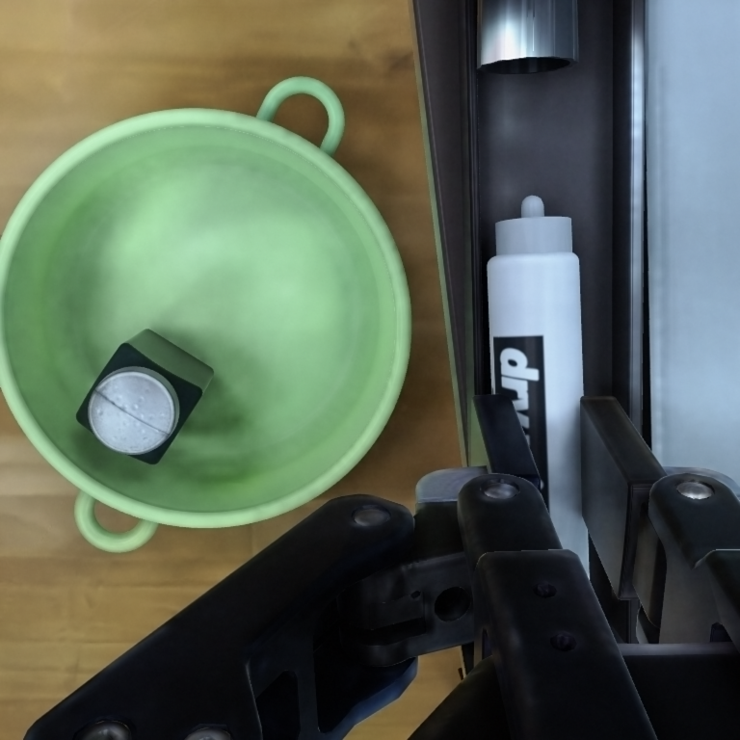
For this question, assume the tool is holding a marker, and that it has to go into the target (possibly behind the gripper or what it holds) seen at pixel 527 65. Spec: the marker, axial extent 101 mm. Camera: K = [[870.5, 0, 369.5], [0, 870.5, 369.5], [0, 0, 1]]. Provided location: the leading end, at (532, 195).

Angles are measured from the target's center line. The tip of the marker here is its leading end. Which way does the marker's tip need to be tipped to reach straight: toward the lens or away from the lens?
Toward the lens, by 6°.

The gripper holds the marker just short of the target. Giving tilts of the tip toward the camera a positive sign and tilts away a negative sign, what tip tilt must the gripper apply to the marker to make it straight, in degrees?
+6°
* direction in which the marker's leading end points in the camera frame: [-0.04, -1.00, -0.05]
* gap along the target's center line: 23.7 mm
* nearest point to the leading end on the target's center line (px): (528, 195)
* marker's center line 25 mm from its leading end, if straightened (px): (532, 324)
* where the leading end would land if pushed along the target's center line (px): (531, 66)
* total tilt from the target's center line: 6°
